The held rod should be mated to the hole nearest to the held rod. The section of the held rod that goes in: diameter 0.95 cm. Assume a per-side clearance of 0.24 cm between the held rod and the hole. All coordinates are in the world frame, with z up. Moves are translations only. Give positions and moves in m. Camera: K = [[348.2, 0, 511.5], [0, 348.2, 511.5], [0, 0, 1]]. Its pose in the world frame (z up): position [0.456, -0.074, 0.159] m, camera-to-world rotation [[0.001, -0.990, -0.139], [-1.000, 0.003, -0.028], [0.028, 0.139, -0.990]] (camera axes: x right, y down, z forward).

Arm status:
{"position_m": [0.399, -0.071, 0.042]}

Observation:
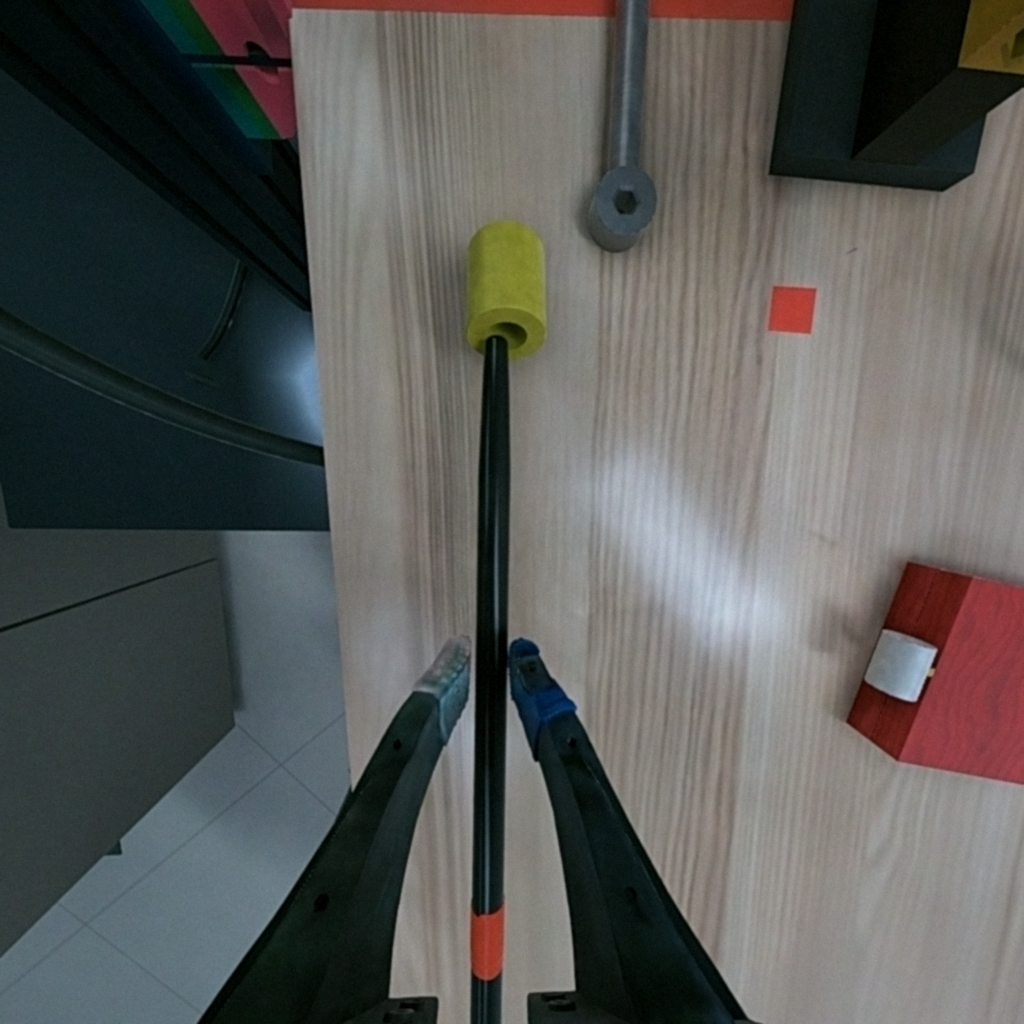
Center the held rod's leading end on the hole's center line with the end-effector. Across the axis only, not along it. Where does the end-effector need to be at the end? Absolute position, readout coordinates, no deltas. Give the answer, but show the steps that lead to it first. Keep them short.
Now at [0.399, -0.071, 0.042]
Move by [0.000, -0.003, 0.000]
x: 0.399 + 0.000 = 0.399
y: -0.071 - 0.003 = -0.074
z: 0.042 + 0.000 = 0.042
=> [0.399, -0.074, 0.042]
